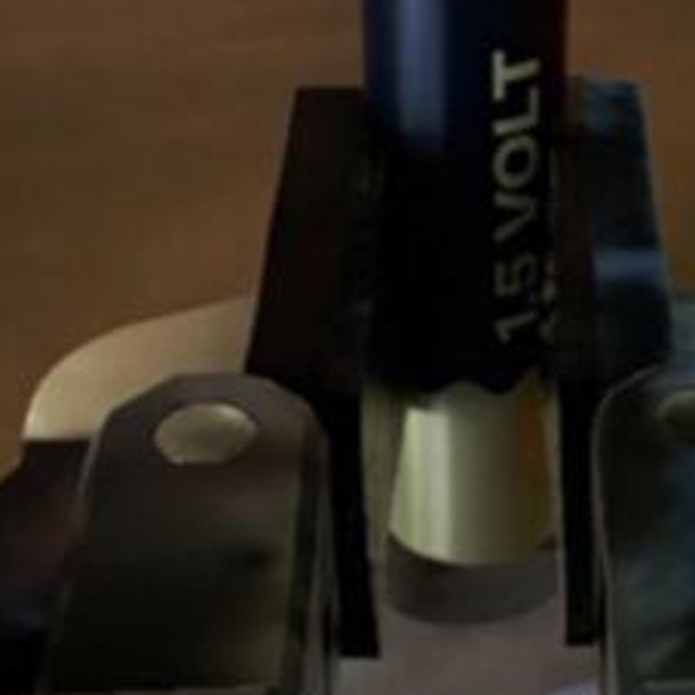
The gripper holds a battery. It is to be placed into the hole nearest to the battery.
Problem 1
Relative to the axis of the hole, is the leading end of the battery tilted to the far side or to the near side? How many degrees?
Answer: 3 degrees to the near side
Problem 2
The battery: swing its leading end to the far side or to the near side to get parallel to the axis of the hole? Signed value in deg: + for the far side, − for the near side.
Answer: 3
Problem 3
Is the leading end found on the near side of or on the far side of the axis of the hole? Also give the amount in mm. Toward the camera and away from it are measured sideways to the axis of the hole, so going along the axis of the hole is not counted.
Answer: 0.6 mm to the near side
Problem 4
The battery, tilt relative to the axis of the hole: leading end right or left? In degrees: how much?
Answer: 10 degrees left
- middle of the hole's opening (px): [480, 537]
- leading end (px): [473, 523]
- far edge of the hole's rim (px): [461, 461]
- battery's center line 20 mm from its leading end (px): [469, 313]
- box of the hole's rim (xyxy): [362, 456, 598, 625]
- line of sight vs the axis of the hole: 48 degrees
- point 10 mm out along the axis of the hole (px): [456, 445]
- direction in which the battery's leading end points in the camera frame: [-0.01, 0.84, 0.55]
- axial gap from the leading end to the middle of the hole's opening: 2.2 mm
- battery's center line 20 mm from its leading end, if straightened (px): [424, 328]
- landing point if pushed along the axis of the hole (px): [478, 542]
